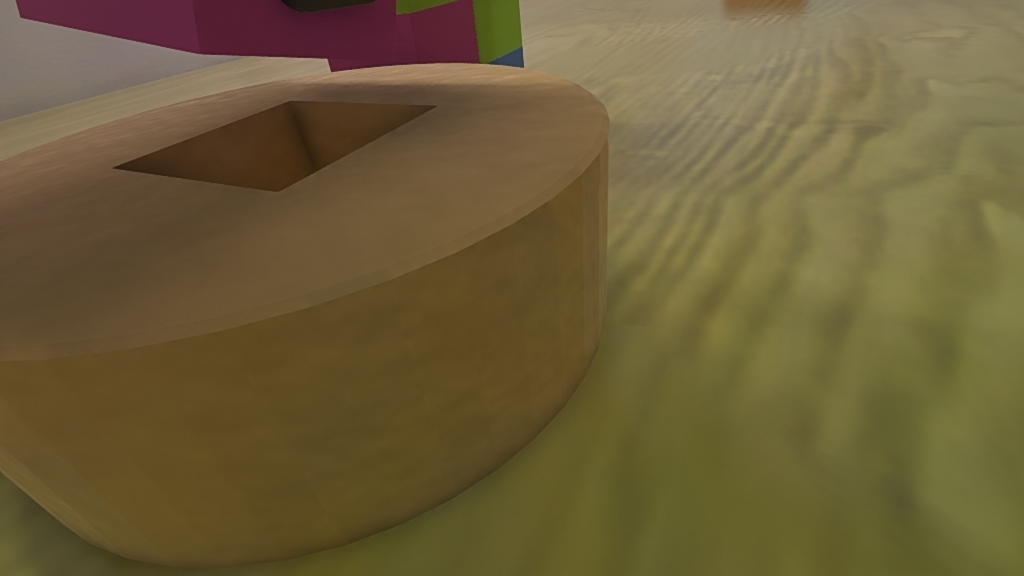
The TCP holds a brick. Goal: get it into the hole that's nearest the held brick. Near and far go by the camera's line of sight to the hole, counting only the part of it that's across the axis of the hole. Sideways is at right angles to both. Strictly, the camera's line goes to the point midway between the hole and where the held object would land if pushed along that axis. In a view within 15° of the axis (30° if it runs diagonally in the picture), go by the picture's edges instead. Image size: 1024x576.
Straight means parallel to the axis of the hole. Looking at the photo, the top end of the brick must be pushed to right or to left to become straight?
left
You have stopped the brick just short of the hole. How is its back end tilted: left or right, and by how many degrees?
Right, 15°
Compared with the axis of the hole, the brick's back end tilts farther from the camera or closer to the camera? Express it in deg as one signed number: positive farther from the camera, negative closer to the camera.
2
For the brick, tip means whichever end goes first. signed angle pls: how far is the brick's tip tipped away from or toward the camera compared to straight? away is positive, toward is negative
-2°
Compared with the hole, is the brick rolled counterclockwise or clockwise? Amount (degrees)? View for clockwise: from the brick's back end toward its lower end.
0°
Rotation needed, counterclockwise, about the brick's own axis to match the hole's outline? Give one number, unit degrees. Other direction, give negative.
0
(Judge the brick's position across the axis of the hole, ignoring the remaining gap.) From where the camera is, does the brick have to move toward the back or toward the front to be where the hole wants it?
front
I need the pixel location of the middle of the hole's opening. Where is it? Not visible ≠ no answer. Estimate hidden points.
(285, 134)
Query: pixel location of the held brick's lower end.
(230, 41)
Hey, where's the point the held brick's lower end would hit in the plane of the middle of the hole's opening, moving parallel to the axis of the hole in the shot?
(264, 131)
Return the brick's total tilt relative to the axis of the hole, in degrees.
15°
